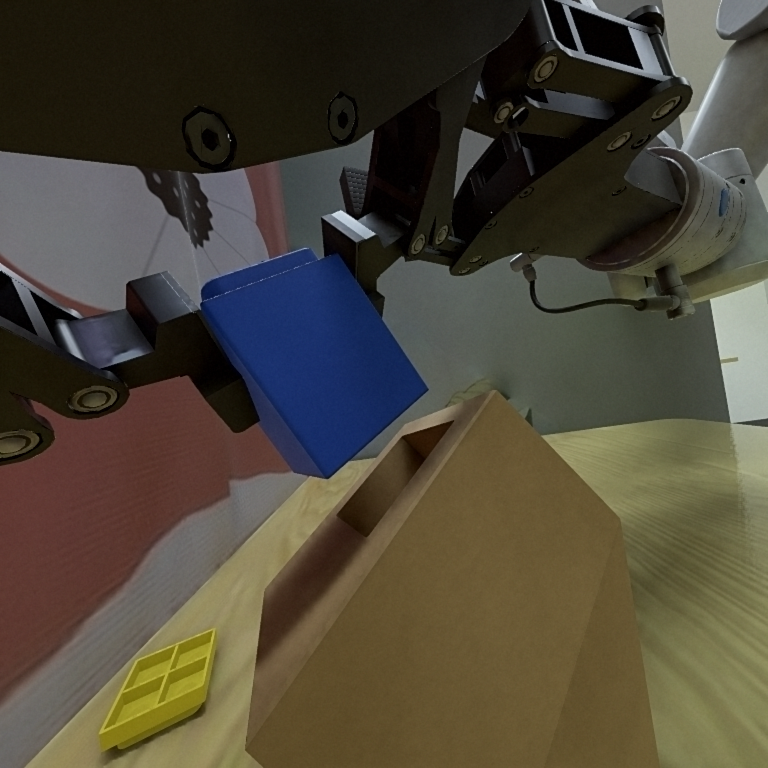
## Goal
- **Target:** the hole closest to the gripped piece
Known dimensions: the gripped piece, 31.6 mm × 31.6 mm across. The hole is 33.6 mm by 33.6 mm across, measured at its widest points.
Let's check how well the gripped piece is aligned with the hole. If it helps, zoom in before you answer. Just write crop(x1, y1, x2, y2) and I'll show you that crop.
crop(130, 120, 590, 580)
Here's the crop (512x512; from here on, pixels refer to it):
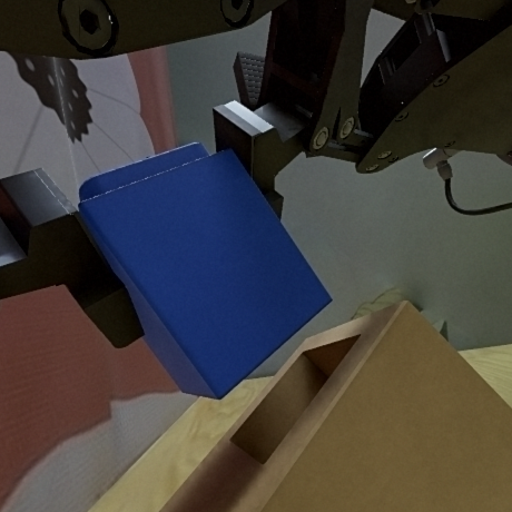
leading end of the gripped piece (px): (252, 349)
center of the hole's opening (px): (289, 391)
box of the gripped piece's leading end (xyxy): [182, 299, 334, 400]
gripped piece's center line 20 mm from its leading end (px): (202, 278)
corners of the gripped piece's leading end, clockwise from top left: (182, 393), (270, 321), (334, 299), (220, 400)
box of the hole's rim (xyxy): [228, 333, 362, 465]
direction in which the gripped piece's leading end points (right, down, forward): [0.56, 0.82, 0.09]
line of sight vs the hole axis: 75 degrees
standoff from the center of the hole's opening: 14 mm
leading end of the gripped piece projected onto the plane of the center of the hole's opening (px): (295, 392)
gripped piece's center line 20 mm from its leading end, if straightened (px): (192, 288)

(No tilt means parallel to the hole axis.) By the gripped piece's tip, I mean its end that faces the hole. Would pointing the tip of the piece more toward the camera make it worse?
No

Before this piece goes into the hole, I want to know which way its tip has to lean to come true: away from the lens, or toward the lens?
Toward the lens

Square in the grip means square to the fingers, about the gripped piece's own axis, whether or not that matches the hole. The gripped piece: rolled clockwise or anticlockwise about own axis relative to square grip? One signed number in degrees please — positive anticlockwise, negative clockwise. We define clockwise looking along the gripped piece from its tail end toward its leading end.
5

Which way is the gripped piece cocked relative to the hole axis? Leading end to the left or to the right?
left

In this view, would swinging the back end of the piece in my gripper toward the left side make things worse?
No

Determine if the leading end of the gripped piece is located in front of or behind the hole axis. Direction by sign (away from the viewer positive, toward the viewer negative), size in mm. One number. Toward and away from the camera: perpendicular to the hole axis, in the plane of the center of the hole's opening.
-4

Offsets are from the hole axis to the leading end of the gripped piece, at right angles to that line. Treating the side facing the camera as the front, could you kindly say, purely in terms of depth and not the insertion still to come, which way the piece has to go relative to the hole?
Toward the back

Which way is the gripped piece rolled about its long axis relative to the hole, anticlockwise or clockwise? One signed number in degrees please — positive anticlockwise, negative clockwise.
5

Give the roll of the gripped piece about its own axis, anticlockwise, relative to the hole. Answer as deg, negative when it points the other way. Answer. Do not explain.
5
